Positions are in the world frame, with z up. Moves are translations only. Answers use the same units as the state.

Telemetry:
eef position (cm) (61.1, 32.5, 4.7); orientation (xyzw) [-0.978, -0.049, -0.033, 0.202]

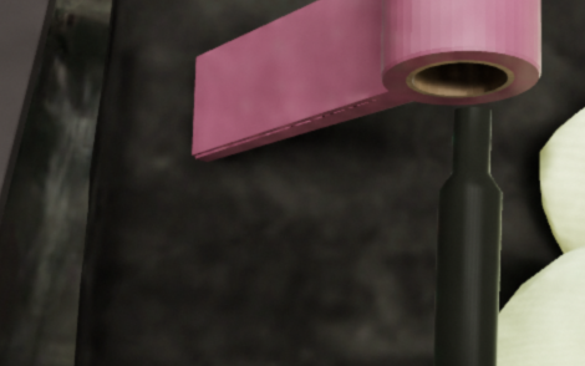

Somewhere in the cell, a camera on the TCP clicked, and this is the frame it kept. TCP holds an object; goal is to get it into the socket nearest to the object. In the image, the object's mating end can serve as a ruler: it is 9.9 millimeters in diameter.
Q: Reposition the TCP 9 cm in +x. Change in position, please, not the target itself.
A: (9.0, 0.0, 0.0)
